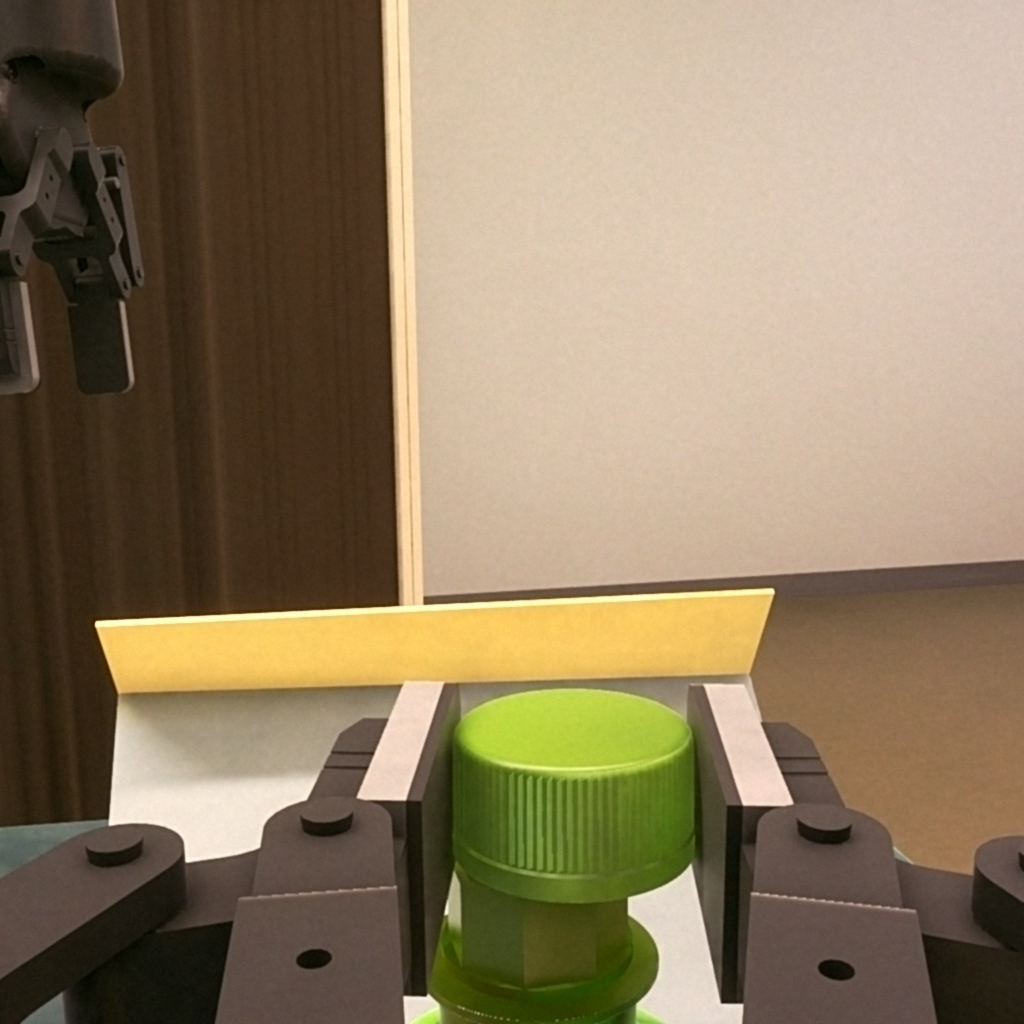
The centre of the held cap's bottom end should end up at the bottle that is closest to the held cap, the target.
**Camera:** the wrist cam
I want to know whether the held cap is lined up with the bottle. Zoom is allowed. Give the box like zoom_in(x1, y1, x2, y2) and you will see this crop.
zoom_in(320, 604, 740, 1024)
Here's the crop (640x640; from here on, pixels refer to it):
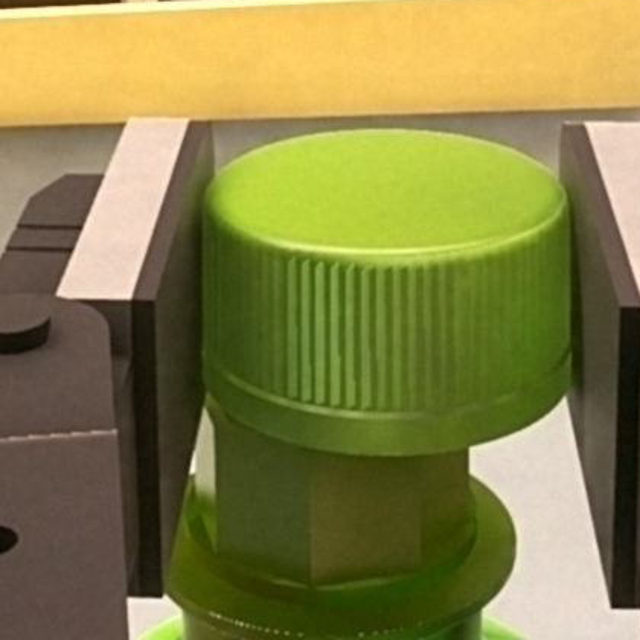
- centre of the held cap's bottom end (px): [385, 366]
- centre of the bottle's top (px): [330, 386]
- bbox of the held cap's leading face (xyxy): [202, 293, 571, 456]
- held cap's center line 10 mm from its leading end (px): [385, 251]
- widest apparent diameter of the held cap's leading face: 369 px
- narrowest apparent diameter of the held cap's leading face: 164 px
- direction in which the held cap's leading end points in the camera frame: [0.01, 0.98, 0.18]
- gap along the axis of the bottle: 7.9 mm
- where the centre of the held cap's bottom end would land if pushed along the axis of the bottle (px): [386, 455]

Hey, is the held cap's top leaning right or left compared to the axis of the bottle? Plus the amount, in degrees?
0°

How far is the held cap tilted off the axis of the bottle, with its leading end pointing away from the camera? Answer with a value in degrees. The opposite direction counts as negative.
0

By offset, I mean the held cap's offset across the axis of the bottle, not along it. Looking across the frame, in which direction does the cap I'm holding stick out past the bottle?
To the right.

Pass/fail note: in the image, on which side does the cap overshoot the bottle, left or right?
Right

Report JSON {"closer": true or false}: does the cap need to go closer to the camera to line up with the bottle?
{"closer": false}

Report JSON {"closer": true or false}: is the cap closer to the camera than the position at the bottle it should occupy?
{"closer": true}
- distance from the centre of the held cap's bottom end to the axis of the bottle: 13.2 mm
